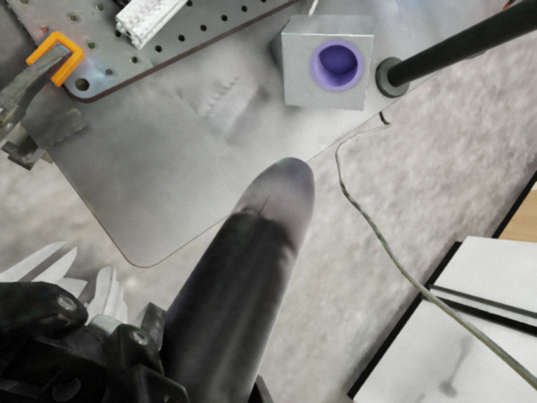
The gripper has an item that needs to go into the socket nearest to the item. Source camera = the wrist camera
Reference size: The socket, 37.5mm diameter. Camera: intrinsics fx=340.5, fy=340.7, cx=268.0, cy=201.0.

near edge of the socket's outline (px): (343, 45)

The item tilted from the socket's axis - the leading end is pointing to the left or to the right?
right

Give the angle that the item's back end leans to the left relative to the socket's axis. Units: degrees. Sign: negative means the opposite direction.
4.0
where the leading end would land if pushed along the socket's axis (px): (332, 65)

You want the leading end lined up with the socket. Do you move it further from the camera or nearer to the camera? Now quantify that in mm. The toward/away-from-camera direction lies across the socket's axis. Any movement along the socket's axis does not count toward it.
0.3 mm further
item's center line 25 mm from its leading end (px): (281, 199)
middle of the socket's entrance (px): (335, 66)

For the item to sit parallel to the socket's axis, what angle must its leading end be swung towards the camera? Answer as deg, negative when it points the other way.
6.1
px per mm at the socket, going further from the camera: 1.1
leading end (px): (293, 173)
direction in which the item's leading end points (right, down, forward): [0.33, -0.61, 0.72]
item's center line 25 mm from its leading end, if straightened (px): (283, 203)
